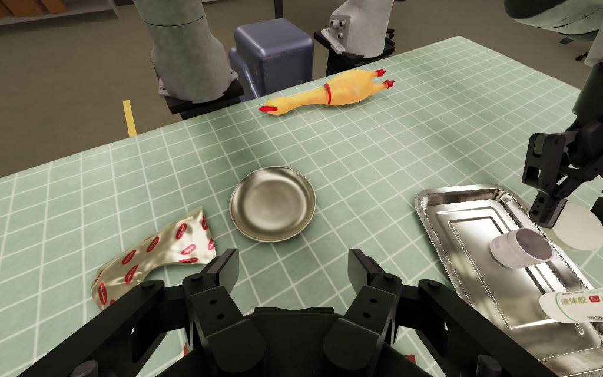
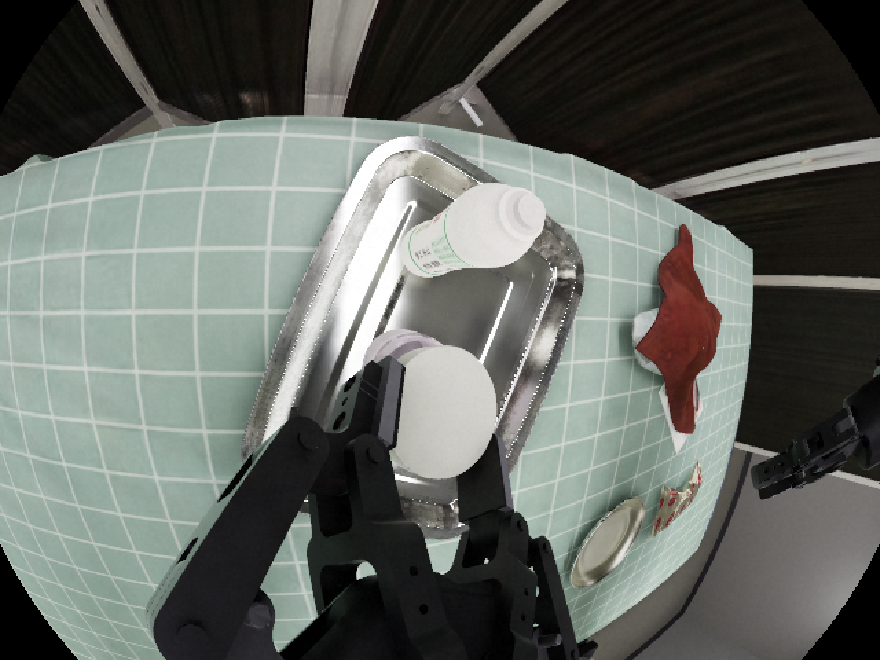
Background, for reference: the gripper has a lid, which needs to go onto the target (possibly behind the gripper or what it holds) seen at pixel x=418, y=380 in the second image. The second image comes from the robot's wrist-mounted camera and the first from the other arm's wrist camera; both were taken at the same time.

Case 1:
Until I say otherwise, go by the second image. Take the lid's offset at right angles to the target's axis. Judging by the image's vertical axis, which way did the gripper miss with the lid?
Down
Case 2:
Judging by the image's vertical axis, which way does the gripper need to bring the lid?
Up
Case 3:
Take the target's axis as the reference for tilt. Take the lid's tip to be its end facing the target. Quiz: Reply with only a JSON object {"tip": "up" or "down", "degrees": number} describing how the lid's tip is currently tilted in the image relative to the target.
{"tip": "down", "degrees": 10}
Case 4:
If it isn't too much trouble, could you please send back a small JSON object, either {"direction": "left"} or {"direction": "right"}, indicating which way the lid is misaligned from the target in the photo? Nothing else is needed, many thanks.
{"direction": "left"}
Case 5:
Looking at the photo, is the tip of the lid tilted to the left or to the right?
To the left.
